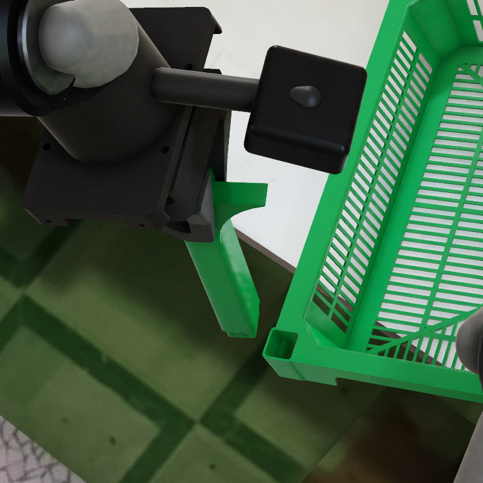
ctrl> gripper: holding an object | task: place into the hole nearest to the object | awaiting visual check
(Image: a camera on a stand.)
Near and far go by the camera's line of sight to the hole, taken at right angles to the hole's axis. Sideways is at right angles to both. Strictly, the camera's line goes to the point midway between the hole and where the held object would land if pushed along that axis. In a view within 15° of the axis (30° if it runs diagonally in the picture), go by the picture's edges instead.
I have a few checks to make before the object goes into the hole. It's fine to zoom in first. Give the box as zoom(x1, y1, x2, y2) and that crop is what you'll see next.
zoom(150, 250, 310, 410)
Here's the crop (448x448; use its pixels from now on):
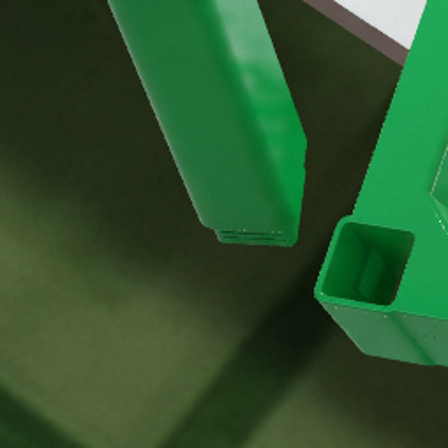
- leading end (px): (261,207)
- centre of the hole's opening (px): (368,263)
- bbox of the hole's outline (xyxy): [318, 221, 417, 307]
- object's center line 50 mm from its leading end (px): (219,99)
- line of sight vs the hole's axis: 33 degrees
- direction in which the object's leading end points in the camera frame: [0.16, 0.44, 0.89]
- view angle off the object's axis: 25 degrees
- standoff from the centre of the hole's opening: 29 mm
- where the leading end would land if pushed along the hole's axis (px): (314,271)
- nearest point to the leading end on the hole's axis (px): (316,199)
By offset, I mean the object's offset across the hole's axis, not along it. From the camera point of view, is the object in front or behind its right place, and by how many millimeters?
Behind, 7 mm
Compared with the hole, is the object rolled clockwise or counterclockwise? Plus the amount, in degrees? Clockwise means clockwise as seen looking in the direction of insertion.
counterclockwise, 12 degrees
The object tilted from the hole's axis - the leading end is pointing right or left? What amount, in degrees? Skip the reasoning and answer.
left, 8 degrees
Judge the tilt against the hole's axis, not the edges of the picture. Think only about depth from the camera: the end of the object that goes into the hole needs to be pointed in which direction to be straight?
Toward the camera
